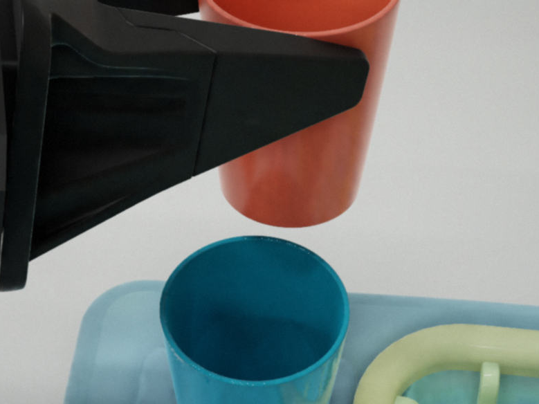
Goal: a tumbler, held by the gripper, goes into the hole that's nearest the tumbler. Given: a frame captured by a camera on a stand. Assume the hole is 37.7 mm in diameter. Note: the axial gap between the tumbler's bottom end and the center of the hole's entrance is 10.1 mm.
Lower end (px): (289, 183)
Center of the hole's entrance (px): (254, 307)
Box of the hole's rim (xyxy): [166, 239, 344, 380]
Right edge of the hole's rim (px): (344, 309)
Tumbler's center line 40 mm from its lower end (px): (297, 31)
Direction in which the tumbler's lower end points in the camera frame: [0.00, 0.74, 0.68]
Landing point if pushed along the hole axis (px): (288, 214)
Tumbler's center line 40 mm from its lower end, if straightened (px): (294, 48)

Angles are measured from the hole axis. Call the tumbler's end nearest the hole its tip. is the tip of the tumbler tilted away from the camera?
no

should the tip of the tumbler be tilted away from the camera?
yes

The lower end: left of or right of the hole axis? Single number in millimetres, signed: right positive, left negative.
6.8

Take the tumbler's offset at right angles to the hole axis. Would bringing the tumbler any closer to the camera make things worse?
No

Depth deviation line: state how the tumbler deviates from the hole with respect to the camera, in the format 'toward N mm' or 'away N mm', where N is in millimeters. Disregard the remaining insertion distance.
away 26.8 mm
